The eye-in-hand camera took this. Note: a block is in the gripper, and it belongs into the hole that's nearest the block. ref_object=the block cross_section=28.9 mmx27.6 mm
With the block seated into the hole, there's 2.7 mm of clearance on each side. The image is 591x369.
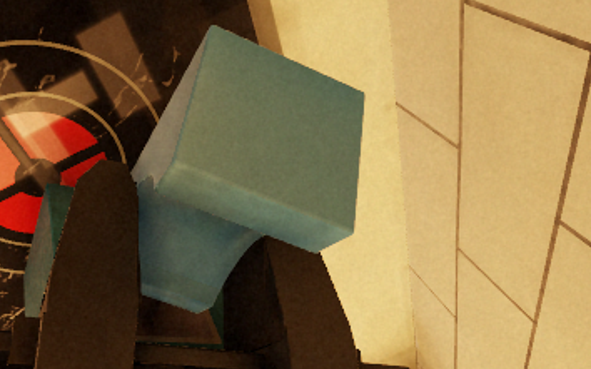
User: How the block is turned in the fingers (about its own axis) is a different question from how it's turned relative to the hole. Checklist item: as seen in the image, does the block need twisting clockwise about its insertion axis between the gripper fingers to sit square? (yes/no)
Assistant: No
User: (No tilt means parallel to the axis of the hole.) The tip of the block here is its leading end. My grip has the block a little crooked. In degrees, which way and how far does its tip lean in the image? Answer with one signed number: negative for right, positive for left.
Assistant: 9°
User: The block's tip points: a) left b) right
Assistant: a
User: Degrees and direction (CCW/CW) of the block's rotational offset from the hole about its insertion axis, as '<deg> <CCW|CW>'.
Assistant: 18 CW
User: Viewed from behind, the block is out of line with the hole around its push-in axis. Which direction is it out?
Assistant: Clockwise
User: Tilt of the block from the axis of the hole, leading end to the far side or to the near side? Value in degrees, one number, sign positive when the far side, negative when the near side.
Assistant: 31
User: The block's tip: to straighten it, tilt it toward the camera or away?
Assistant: Toward, by 31°.
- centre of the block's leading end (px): (159, 248)
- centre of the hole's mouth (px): (142, 289)
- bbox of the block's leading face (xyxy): [92, 186, 218, 314]
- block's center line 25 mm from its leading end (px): (193, 213)
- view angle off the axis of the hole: 50 degrees
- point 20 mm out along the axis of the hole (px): (166, 235)
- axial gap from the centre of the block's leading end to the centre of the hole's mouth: 15 mm
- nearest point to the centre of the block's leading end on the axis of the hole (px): (160, 249)
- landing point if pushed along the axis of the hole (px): (142, 289)
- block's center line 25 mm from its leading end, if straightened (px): (194, 169)
